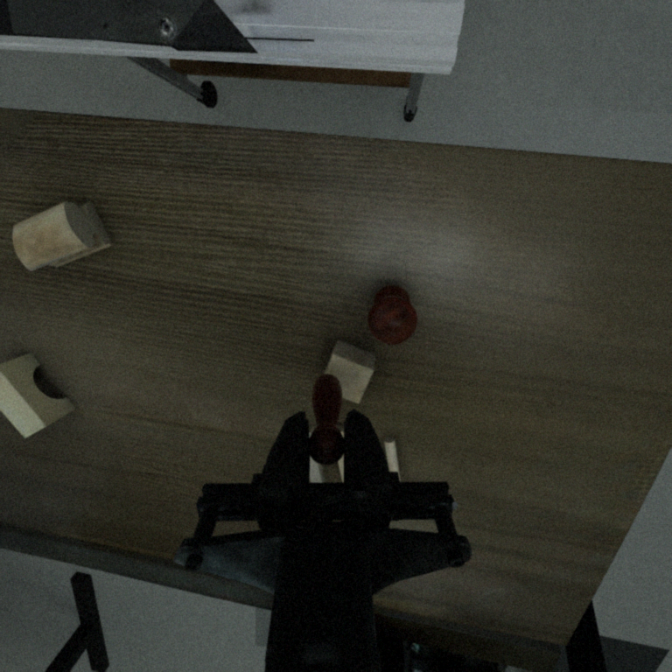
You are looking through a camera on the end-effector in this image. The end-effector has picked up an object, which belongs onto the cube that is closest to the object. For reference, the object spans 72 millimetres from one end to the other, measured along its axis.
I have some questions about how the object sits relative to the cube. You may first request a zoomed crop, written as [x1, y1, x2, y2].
[260, 340, 400, 480]
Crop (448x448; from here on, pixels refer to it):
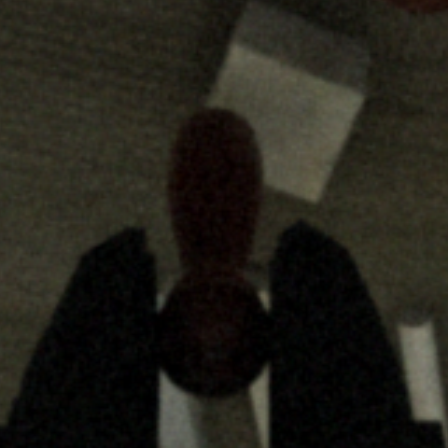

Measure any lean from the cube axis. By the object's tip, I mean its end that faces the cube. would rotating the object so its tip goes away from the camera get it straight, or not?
no

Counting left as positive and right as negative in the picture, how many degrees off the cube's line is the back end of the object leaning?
-9°

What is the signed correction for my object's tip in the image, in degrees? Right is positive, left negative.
9°

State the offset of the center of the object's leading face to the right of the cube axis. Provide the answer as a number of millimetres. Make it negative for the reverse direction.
-11

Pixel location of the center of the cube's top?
[275, 126]

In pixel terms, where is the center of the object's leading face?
[215, 143]

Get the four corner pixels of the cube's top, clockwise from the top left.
[232, 43], [366, 96], [316, 206], [188, 156]

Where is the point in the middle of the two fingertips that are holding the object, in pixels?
[214, 279]

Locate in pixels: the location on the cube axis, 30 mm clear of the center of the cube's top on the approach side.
[256, 197]

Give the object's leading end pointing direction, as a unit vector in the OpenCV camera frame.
[-0.02, -0.33, 0.94]

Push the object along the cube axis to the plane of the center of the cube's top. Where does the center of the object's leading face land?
[223, 123]
